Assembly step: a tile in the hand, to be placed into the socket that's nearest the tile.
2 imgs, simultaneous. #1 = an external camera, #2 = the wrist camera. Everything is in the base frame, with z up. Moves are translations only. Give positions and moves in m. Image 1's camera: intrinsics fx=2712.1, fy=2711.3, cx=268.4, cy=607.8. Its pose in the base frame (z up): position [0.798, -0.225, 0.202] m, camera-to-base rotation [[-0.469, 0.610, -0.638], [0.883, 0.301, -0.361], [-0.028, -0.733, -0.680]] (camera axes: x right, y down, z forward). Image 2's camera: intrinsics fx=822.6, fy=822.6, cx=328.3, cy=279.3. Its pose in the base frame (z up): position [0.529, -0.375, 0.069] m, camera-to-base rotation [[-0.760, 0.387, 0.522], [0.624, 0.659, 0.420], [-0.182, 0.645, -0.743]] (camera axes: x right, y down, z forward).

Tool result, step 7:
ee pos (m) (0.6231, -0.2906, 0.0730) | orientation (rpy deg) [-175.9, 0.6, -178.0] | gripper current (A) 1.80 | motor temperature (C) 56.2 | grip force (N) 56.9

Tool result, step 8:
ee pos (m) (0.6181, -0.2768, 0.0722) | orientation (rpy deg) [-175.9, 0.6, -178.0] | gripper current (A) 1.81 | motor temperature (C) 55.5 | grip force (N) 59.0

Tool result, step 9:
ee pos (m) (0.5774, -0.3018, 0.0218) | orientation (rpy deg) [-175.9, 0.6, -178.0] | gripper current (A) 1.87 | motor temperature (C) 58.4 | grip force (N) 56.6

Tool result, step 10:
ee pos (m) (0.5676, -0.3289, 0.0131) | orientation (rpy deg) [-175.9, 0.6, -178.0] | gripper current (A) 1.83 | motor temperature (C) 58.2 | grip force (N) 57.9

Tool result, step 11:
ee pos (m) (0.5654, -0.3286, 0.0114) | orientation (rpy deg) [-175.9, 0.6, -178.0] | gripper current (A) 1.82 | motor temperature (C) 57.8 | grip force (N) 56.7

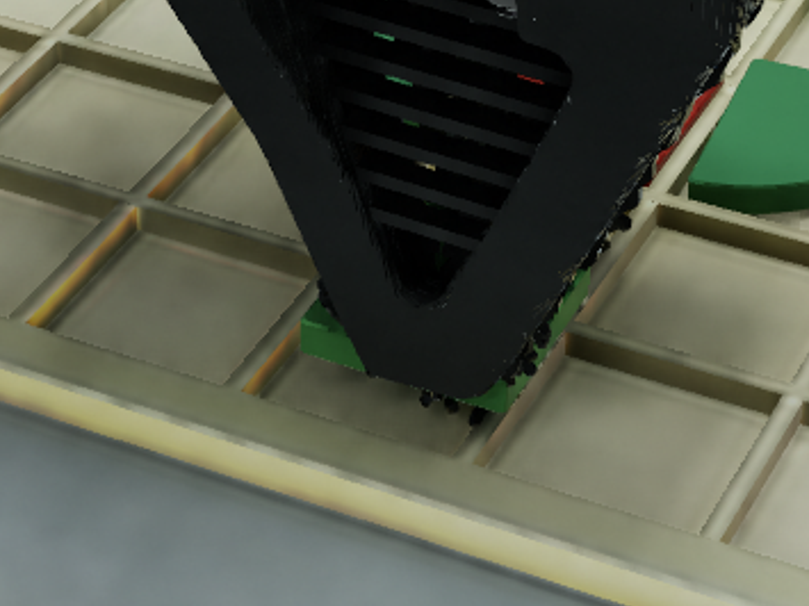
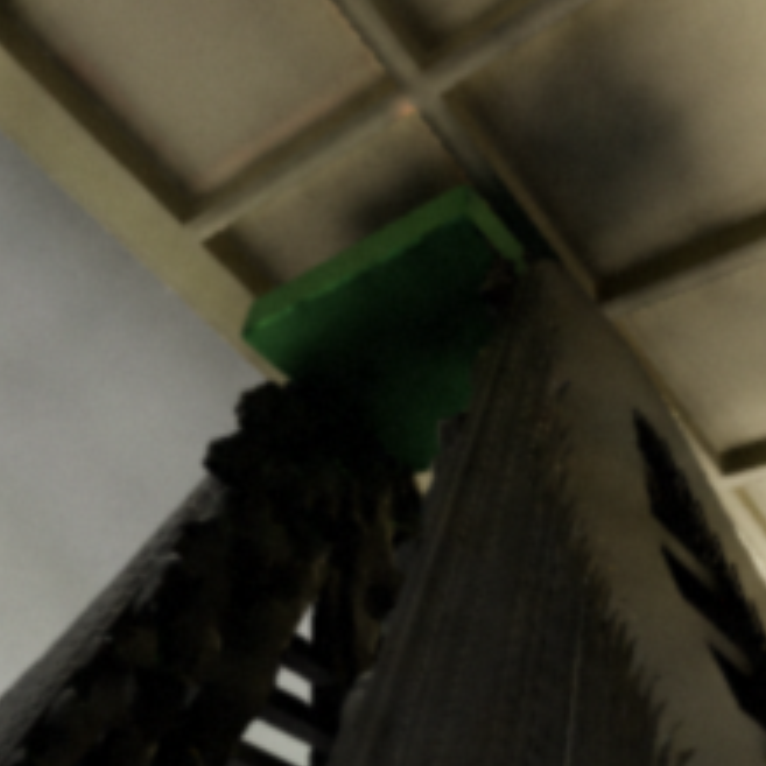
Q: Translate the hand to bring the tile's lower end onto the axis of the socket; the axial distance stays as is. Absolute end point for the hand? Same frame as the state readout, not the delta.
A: (0.5684, -0.3336, 0.0114)
